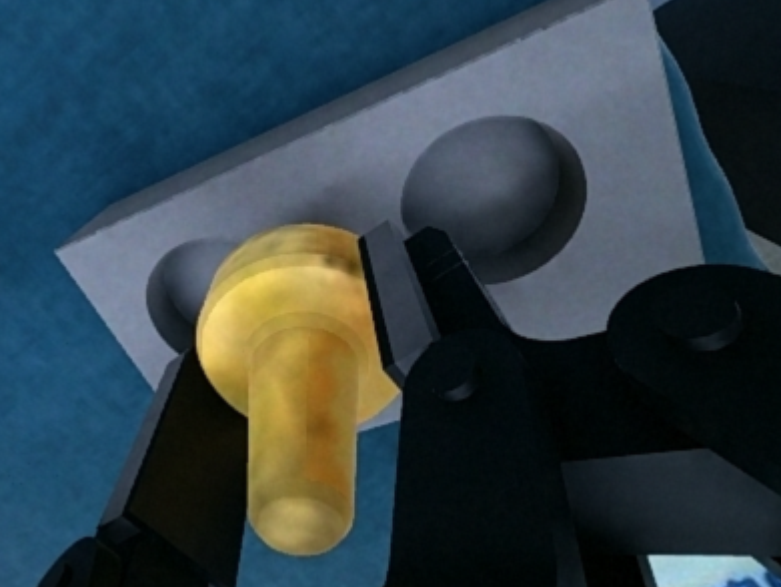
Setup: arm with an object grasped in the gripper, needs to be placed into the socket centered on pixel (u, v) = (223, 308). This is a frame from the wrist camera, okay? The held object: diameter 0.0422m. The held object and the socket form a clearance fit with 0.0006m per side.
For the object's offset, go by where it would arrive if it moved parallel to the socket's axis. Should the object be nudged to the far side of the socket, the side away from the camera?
Yes
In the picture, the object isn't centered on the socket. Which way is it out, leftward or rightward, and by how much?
Rightward, 20 mm
